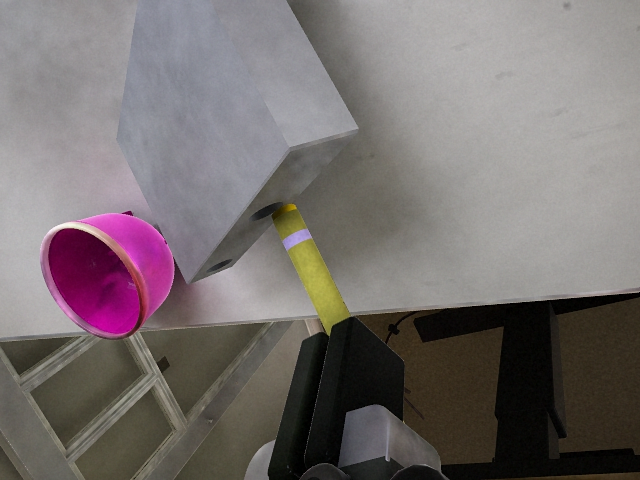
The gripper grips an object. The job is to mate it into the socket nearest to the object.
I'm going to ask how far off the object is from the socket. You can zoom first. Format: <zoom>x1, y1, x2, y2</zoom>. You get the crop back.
<zoom>220, 170, 350, 300</zoom>
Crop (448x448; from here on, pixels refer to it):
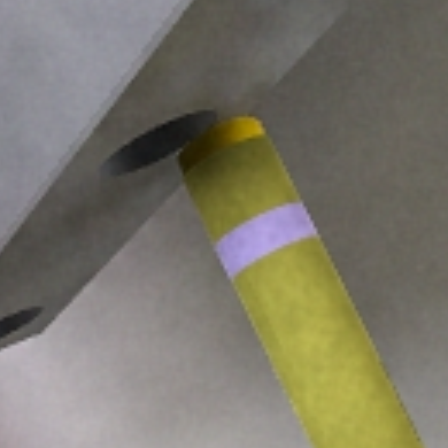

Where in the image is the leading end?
[215, 137]

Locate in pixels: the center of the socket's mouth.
[157, 144]

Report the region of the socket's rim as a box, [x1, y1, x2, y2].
[98, 110, 216, 177]

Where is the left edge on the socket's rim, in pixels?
[97, 175]

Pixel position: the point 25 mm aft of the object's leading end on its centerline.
[352, 414]

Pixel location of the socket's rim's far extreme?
[165, 157]

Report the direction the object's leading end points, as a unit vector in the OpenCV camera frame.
[-0.44, -0.88, 0.15]

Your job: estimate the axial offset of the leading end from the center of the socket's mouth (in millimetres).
0.5 mm

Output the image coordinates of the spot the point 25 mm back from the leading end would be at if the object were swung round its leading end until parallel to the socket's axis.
[360, 411]

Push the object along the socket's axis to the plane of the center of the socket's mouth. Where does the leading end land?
[212, 131]

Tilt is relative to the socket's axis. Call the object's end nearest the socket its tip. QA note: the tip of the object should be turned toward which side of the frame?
Left

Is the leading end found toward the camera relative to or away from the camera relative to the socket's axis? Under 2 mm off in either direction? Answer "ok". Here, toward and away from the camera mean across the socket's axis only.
away
